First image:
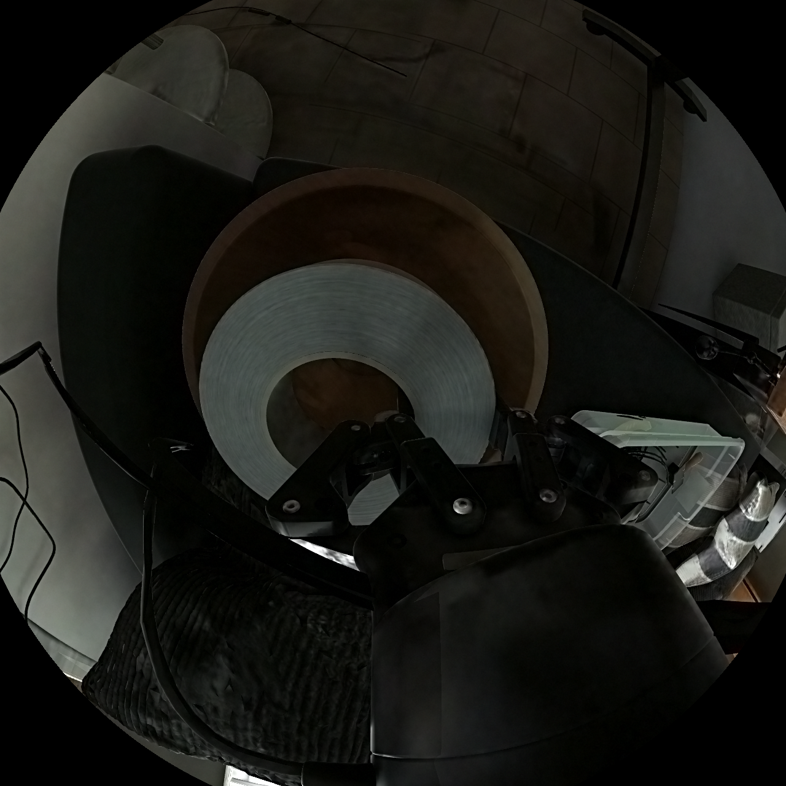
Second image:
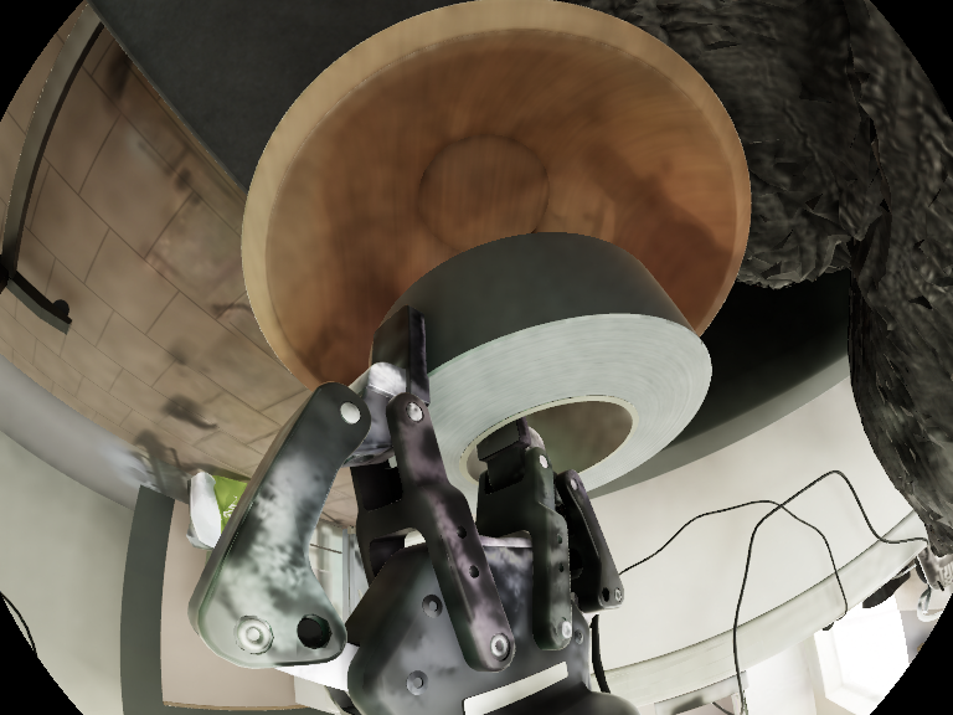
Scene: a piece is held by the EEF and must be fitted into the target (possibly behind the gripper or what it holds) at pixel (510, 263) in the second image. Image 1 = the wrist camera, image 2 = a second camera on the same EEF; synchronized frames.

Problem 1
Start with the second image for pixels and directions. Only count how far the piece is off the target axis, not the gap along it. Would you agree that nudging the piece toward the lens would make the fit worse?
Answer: No
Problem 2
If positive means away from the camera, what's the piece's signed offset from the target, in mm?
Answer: +5.6 mm
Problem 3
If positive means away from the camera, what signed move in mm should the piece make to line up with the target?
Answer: -5.6 mm
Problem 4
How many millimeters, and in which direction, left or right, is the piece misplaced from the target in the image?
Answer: 10.9 mm, left
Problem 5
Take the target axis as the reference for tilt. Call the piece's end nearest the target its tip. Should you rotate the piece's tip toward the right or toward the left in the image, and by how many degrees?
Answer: Toward the right, 2°
